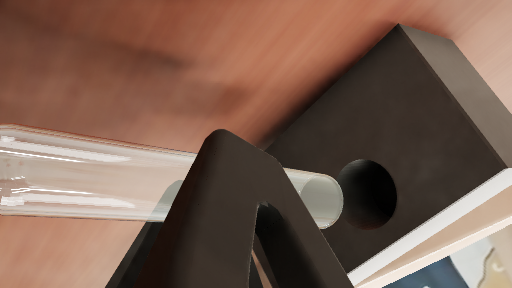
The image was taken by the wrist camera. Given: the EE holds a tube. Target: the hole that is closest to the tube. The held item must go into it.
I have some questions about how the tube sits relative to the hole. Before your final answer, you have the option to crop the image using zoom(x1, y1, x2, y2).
zoom(250, 50, 440, 240)
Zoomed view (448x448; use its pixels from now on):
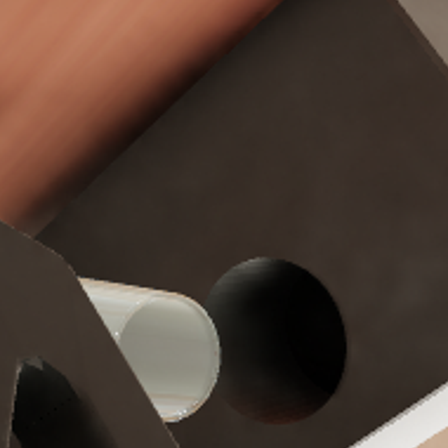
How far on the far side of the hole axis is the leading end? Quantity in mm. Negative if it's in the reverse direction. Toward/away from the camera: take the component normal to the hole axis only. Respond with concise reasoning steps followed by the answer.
Leading end at [165, 356], hole at [269, 341]
Gap along the axis ≈ 15.4 mm
Pushed straight in, it lands at [252, 341]
Its miss has a component of 16.8 px farther from the camera
Scale that way ≈ 8.76 px/mm
Offset = 16.8 / 8.76 = 1.9 mm
So: 1.9
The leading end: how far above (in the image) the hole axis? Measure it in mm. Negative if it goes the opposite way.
0.3
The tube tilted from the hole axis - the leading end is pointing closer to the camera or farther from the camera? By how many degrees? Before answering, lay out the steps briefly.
Leading end at [165, 356]
10 mm back along its center line: [99, 350]
If it were straight, that would be at [98, 369]
The difference has a component of 3.8 px closer to the camera
At about 9.29 px/mm, that's 3.8 / 9.29 = 0.4 mm
Its back end leans asin(0.4 / 10) = 2° that way, so its leading end points farther from the camera
So: Farther, 2°
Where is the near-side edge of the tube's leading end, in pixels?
[220, 347]
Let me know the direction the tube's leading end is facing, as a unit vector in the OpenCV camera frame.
[0.64, 0.14, 0.75]
